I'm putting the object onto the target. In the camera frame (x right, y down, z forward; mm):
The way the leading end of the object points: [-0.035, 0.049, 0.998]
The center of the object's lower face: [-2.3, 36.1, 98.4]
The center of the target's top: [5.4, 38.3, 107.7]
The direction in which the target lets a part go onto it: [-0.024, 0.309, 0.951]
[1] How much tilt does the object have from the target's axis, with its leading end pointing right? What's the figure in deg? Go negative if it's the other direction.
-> -1

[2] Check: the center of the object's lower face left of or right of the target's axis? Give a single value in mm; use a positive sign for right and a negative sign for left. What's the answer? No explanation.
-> -8

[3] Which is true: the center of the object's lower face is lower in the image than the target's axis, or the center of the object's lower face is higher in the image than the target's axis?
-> Lower

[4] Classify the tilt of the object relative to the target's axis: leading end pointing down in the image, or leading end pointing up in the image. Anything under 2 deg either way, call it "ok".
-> Up
